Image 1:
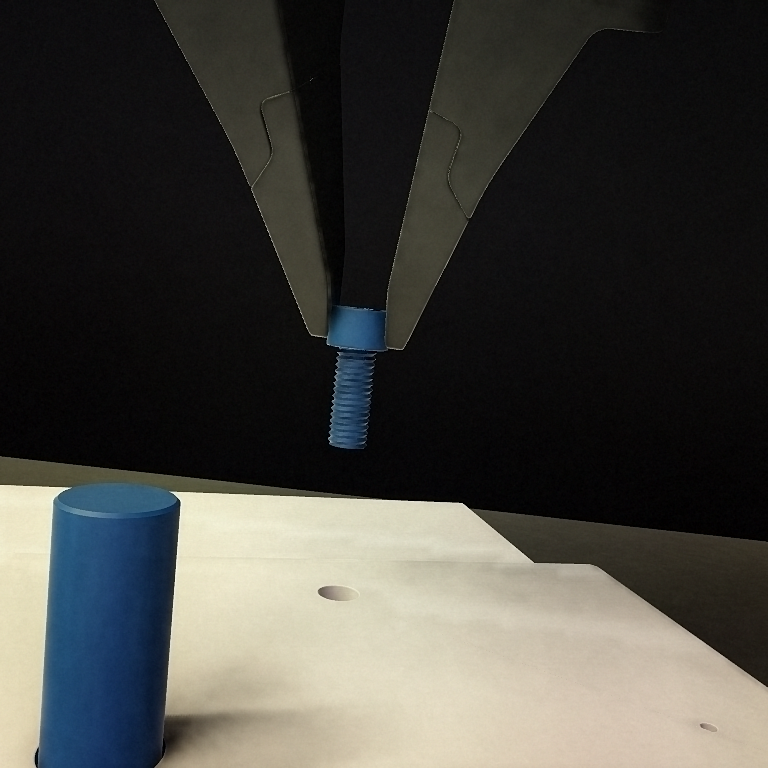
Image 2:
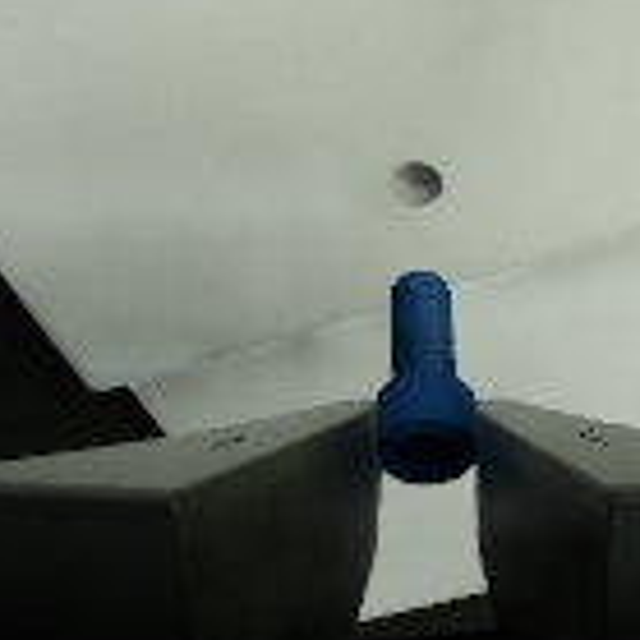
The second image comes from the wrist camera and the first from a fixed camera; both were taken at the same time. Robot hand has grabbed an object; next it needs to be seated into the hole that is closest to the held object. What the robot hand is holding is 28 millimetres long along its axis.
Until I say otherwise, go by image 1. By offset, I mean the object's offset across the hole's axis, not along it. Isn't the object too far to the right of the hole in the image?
No

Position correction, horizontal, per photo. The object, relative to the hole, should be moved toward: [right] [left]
Right

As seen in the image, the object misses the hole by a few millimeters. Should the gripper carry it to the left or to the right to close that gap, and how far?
To the right, 1 mm

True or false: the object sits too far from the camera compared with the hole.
False
